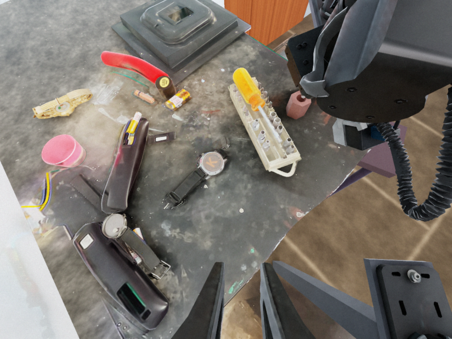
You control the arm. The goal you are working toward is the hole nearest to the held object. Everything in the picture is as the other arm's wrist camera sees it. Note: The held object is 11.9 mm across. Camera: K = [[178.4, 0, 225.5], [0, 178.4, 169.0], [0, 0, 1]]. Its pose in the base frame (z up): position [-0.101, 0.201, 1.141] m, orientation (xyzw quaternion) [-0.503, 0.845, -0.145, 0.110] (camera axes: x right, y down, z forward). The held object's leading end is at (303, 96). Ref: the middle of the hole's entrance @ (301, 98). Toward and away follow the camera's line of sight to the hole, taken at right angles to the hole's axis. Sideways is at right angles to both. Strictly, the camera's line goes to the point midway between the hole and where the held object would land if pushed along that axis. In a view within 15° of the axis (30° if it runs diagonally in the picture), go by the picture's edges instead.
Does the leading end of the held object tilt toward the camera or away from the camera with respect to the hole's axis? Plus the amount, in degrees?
Unclear from this view: probably between 10 deg toward and 34 deg away. A closer look or another angle would help.
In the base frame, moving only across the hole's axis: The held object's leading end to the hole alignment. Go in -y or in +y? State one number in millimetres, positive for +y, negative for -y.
-1.9
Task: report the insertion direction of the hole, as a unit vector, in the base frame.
[0.00, 0.00, -1.00]
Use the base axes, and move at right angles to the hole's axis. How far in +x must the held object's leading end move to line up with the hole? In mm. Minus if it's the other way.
3.1
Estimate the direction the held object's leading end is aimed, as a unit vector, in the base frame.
[0.26, -0.13, -0.96]
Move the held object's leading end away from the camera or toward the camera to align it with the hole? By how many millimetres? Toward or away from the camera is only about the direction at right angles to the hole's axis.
Hard to tell from this view: probably between 1.0 mm away and 11.0 mm away. I'd look again from closer, or from another side.
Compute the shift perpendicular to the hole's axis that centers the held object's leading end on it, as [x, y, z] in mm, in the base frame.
[3.1, -1.9, 0.0]
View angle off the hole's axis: 46 deg
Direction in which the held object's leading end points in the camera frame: [0.03, 0.07, 1.00]
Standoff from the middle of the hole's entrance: 8.0 mm
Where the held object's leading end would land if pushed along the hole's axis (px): (301, 99)
